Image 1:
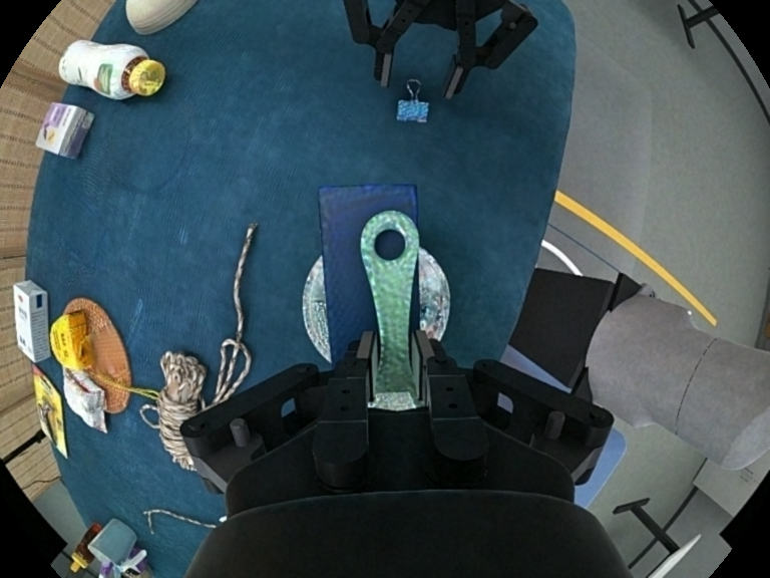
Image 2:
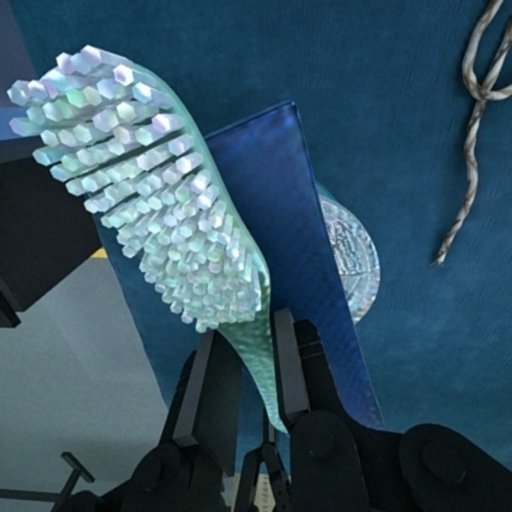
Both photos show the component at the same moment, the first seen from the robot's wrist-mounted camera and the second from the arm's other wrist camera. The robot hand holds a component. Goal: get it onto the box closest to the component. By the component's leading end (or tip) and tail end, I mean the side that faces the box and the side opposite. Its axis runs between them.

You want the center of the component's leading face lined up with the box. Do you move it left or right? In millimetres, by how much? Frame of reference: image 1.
Left, 7 mm
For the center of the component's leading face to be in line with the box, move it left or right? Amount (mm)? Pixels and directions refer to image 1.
Left, 7 mm
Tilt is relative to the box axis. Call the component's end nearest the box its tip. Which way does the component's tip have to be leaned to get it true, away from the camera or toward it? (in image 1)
Toward
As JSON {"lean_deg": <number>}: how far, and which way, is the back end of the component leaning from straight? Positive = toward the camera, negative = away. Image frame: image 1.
{"lean_deg": 2}
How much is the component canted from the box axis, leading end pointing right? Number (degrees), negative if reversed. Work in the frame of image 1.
1
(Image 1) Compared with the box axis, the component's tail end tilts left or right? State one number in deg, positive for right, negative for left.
-1
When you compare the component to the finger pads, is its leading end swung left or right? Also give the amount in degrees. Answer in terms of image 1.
Left, 3°
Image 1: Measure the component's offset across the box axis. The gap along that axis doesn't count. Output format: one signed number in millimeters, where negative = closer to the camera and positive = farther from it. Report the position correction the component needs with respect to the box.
-21
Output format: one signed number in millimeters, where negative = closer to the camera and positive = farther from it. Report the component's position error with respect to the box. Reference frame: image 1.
21
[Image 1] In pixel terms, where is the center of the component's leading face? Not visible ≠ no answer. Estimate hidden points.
(394, 362)
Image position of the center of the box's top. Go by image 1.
(374, 327)
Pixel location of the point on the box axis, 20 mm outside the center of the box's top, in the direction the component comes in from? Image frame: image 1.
(375, 339)
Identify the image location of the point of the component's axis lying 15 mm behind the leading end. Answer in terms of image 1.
(396, 373)
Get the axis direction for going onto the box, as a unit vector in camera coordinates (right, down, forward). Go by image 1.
[-0.07, -0.15, 0.99]
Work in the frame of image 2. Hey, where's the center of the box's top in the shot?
(289, 341)
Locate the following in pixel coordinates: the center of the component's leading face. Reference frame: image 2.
(247, 322)
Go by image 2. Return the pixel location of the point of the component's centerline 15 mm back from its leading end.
(244, 359)
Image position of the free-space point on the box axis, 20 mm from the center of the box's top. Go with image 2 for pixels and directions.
(293, 391)
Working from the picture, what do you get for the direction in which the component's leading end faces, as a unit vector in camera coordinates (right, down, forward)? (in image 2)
[0.03, -0.53, 0.85]
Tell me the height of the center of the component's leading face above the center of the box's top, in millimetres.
4 mm
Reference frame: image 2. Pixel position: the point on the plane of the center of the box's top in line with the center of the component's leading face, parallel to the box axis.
(248, 313)
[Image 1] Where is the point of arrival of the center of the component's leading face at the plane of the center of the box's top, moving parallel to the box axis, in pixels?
(393, 359)
